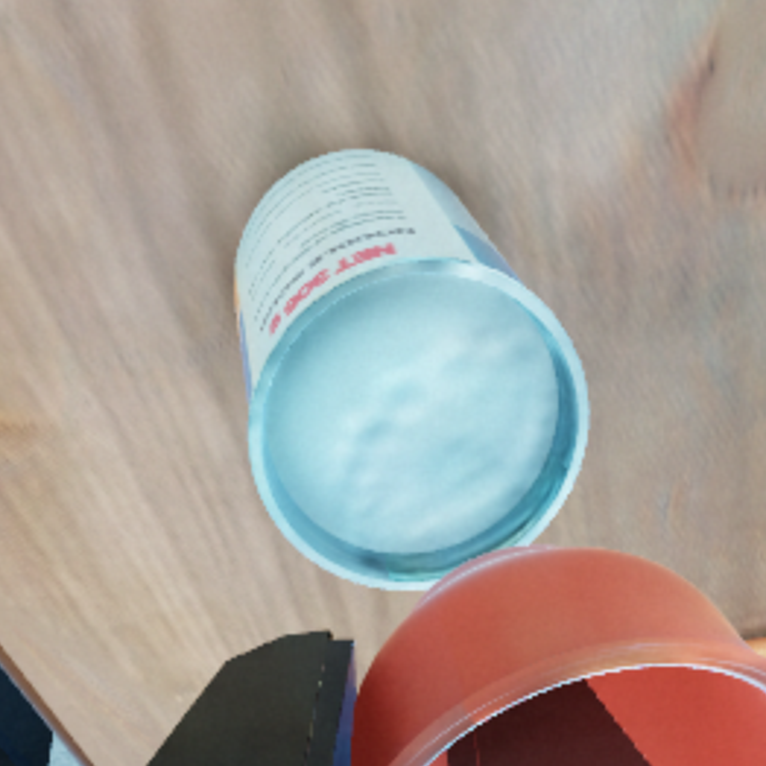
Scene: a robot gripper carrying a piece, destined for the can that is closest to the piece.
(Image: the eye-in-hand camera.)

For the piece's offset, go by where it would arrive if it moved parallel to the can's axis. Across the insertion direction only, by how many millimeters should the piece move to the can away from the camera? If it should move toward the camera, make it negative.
+12.9 mm
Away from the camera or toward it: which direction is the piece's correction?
Away from the camera.
